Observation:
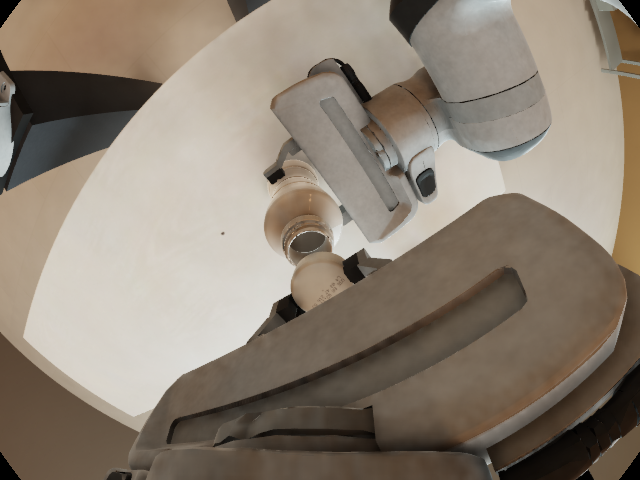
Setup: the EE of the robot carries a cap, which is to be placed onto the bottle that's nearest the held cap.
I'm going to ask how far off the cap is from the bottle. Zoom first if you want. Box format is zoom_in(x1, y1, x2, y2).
zoom_in(250, 200, 390, 340)
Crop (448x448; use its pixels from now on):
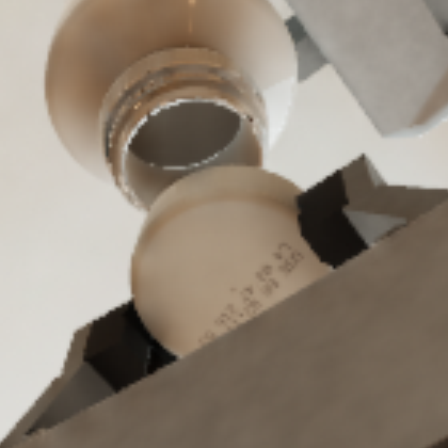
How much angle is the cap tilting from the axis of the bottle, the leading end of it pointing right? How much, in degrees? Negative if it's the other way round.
10
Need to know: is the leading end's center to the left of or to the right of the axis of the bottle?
Right
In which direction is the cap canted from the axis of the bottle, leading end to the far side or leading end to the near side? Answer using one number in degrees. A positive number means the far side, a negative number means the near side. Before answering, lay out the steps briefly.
Leading end at x=235, y=257
10 mm back along its center line: x=232, y=281
If it were straight, that would be at x=245, y=289
The difference has a component of 9.8 px to the near side
At about 4.15 px/mm, that's 9.8 / 4.15 = 2.4 mm
Its back end leans asin(2.4 / 10) = 14° that way, so its leading end points to the far side
=> 14
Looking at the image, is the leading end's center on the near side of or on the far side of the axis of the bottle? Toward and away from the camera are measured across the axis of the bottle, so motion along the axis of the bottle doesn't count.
Far side
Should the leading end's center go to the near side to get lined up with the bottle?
Yes
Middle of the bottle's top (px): x=193, y=162
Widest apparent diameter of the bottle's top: 151 px
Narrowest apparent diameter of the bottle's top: 129 px
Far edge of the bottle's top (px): x=210, y=222
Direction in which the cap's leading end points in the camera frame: [0.07, -0.29, 0.95]
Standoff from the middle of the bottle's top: 28.9 mm
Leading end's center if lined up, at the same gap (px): x=213, y=238
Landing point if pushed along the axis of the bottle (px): x=212, y=181
